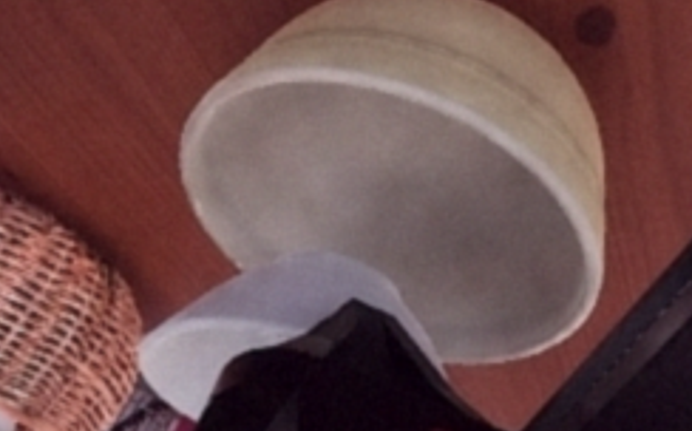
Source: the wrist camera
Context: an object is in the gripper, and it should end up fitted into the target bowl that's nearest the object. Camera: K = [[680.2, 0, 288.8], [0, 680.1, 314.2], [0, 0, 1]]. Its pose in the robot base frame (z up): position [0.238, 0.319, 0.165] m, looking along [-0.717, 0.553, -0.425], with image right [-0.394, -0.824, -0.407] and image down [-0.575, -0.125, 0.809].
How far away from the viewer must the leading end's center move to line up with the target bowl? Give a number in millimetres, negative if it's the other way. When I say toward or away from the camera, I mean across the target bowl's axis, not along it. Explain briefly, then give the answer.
Leading end at (333, 293), target bowl at (370, 247)
Gap along the axis ≈ 9.1 mm
Pushed straight in, it lands at (344, 268)
Its miss has a component of 29.6 px away from the viewer
Scale that way ≈ 1.89 px/mm
Offset = 29.6 / 1.89 = 15.7 mm
Answer: -15.7
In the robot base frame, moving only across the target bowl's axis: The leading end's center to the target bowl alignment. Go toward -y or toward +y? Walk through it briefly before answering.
Move to the right ≈ 3.9 mm, along [-0.56, -0.83, 0.00]
Move away from the viewer ≈ -15.7 mm, along [-0.83, 0.56, 0.00]
y: 3.9 × -0.83 + -15.7 × 0.56 = -12.0 mm
Answer: -y
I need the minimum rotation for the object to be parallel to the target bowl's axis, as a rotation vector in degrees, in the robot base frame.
[-8, 2, 0]
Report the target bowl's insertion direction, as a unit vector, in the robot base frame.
[0.00, 0.00, -1.00]
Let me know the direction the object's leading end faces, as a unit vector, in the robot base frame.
[0.03, 0.14, -0.99]
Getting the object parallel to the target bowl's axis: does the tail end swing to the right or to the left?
Left
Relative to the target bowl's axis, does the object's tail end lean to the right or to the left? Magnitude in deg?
8° right
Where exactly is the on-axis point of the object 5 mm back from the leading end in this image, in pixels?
(328, 307)
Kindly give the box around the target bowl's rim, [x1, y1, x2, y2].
[190, 82, 585, 359]
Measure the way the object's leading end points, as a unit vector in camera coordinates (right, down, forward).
[0.28, -0.84, 0.47]
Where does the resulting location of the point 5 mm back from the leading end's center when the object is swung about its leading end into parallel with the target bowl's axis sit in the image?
(326, 307)
